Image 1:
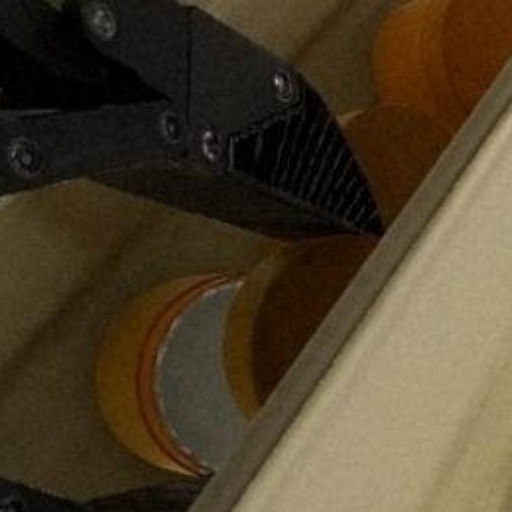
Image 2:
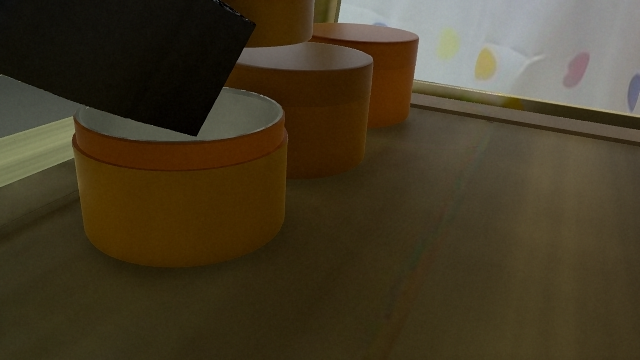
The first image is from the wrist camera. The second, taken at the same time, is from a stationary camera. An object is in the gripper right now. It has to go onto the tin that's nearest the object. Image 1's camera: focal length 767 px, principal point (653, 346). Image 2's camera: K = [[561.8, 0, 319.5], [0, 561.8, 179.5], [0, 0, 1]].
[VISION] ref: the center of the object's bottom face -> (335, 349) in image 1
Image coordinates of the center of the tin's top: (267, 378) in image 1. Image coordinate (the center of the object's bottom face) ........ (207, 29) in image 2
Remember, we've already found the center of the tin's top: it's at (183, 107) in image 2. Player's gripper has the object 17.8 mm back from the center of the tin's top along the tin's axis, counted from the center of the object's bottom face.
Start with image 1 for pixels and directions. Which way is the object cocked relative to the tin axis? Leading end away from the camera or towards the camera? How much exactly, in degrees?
towards, 0.5°

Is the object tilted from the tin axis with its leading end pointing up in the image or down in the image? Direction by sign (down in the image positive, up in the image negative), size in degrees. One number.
0.8

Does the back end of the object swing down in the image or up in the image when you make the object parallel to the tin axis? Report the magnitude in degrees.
down, 0.8°

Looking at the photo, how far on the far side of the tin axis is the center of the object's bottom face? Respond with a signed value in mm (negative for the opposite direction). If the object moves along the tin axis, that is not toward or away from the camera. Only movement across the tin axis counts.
5.9
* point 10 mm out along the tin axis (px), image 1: (290, 380)
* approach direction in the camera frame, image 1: [-0.82, -0.02, 0.57]
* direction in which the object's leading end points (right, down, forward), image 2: [-0.07, 0.92, 0.38]
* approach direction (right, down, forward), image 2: [-0.06, 0.92, 0.39]
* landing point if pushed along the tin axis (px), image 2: (208, 99)
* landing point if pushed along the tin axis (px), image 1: (293, 347)

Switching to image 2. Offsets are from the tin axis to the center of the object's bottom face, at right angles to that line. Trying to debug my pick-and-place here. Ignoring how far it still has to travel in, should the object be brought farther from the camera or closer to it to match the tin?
Closer

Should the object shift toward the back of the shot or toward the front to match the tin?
Toward the front

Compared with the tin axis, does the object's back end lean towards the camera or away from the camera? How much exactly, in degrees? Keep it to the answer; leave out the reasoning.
away, 0.8°

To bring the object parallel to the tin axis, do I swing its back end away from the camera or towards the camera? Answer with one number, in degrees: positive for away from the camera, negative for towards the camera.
-0.8
